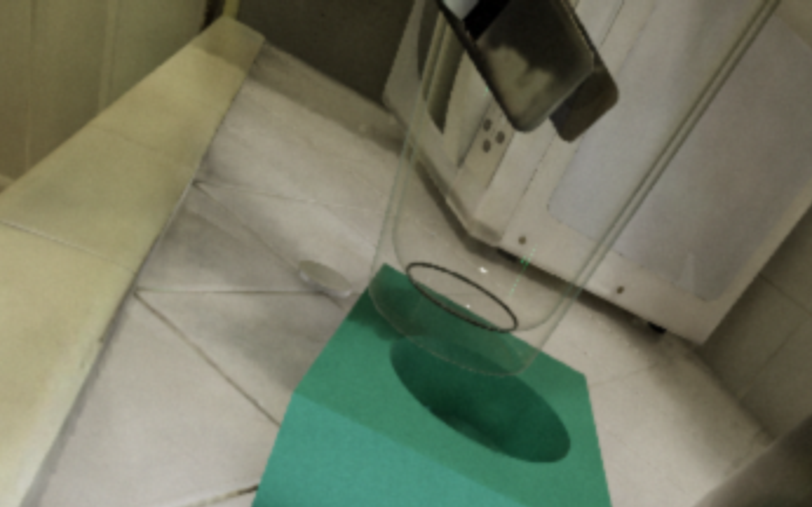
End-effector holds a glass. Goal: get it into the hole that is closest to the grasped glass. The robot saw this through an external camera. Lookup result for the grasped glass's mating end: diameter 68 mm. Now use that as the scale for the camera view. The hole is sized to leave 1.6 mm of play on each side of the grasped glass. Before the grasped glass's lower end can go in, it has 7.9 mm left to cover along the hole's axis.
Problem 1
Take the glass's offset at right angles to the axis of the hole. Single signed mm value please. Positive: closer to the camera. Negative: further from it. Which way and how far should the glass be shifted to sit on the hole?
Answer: 16.9
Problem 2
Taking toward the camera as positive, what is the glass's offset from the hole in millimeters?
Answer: -16.9 mm
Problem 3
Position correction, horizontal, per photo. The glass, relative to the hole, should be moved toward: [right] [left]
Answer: Right
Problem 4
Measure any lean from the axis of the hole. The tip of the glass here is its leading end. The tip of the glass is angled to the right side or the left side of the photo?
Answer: It is angled to the right side.
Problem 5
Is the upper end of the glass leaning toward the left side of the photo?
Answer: Yes
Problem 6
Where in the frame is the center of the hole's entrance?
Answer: (484, 395)
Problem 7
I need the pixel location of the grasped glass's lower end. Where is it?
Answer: (448, 329)
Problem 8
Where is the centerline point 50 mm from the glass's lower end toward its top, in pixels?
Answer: (515, 184)
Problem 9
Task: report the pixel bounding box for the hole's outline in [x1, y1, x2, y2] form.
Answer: [390, 335, 570, 463]
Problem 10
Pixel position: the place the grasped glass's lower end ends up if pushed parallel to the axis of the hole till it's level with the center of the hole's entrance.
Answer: (438, 348)
